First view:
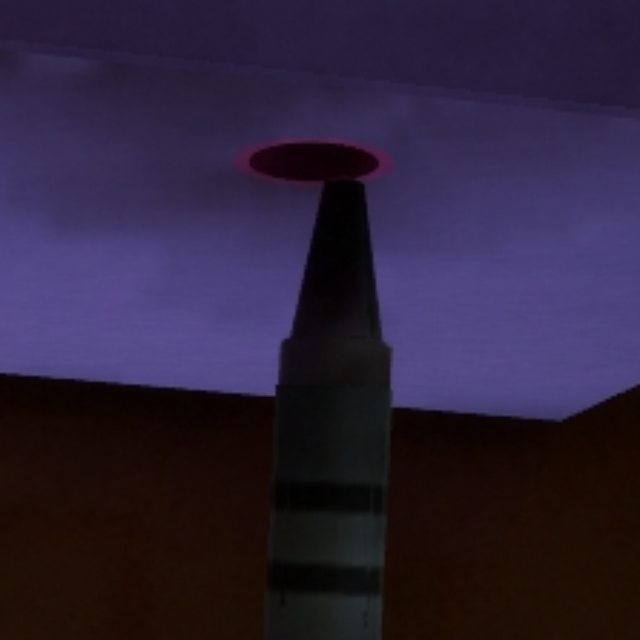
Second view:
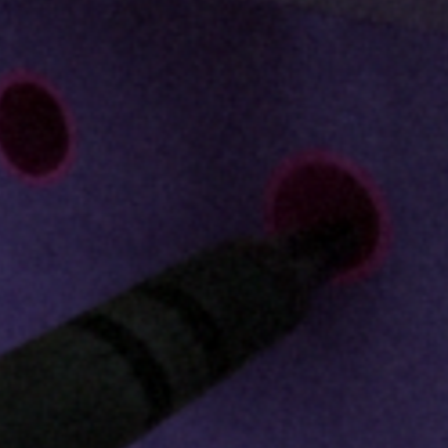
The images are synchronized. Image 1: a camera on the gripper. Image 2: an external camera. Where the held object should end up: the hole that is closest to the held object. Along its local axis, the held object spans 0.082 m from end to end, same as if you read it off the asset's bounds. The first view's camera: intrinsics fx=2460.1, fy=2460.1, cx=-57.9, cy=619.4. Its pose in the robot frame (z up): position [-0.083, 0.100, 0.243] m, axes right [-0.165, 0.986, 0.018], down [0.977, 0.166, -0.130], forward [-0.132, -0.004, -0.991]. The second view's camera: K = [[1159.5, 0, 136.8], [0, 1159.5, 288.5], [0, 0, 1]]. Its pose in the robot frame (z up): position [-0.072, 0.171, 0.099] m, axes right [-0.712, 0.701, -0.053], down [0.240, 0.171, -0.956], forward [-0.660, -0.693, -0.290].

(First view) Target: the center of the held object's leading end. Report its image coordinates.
(344, 175)
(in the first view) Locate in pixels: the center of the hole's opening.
(313, 162)
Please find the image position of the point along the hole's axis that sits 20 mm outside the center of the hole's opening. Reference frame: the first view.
(307, 444)
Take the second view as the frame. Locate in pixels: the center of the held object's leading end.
(348, 233)
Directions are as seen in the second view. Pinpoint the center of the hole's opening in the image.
(324, 220)
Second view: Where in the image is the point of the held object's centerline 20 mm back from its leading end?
(189, 333)
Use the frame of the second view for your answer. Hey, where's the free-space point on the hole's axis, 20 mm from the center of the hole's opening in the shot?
(165, 288)
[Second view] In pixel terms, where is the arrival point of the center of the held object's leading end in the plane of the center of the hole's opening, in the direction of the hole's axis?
(351, 232)
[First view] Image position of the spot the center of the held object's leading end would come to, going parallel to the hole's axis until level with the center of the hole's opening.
(344, 167)
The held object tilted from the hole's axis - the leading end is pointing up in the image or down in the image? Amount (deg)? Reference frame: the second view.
4.3° up
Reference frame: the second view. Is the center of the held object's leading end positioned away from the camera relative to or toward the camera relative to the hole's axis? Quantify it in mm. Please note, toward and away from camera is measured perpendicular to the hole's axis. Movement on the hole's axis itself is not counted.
2 mm toward
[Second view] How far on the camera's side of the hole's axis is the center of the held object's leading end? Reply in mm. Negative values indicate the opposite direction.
2
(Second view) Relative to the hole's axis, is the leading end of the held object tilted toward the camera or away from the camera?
toward
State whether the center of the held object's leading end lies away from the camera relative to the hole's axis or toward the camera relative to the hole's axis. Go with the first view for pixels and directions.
away
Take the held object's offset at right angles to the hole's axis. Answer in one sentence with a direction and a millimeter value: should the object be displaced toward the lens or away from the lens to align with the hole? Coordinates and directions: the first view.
It should be displaced 1 mm toward the lens.
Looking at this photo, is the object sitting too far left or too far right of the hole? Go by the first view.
It's sitting too far right.
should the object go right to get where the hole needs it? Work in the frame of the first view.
no
